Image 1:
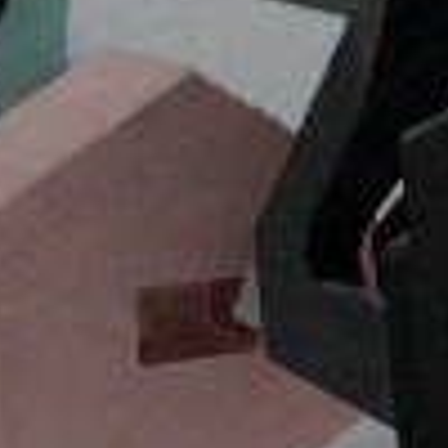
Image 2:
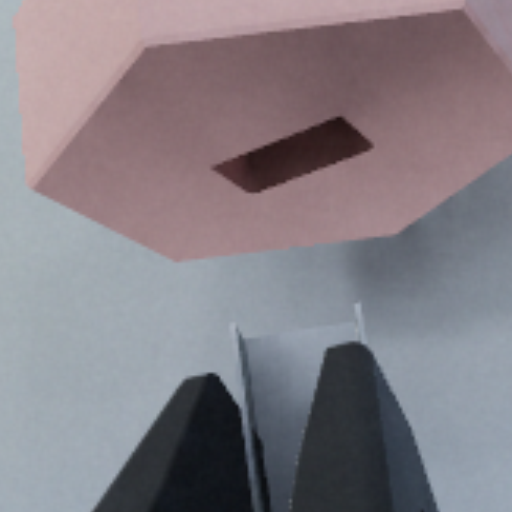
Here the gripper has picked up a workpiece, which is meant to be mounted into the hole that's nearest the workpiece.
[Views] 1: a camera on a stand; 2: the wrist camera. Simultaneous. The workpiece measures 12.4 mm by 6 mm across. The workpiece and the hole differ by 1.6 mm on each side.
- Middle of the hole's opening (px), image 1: (199, 320)
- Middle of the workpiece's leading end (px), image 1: (288, 309)
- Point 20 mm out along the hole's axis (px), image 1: (288, 361)
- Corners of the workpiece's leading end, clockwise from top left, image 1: (249, 266), (344, 298), (325, 350), (230, 320)
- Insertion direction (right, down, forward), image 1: [-0.62, -0.31, 0.72]
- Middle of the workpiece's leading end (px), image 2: (297, 322)
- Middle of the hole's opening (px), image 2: (293, 157)
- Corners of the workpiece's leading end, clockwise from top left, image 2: (229, 323), (360, 302), (362, 321), (238, 341)
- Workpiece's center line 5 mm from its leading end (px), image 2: (304, 372)
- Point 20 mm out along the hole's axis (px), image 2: (323, 334)
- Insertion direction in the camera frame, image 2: [-0.13, -0.92, 0.37]
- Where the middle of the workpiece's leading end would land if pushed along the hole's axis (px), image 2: (267, 138)
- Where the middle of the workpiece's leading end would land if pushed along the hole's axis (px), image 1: (197, 271)
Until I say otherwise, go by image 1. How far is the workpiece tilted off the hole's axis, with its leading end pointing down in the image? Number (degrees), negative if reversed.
-1
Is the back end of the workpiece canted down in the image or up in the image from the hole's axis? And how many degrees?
1° down
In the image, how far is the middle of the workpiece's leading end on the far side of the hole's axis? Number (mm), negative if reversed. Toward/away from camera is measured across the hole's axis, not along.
-2.7
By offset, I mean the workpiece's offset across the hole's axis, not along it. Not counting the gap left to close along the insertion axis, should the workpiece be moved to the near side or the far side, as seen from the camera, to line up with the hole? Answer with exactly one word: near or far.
far
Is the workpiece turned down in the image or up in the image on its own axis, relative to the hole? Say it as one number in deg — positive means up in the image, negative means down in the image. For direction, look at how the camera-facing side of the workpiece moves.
22
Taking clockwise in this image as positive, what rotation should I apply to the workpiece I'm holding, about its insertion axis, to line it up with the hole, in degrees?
-22°
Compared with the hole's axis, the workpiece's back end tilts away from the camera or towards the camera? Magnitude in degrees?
1° towards
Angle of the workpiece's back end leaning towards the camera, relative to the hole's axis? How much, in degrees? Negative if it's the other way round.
1
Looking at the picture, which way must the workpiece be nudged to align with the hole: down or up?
Down
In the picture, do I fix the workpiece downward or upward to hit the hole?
Fix it downward in the picture.
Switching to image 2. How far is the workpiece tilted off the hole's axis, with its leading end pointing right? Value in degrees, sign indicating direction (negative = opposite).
1
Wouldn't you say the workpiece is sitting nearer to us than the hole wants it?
Yes
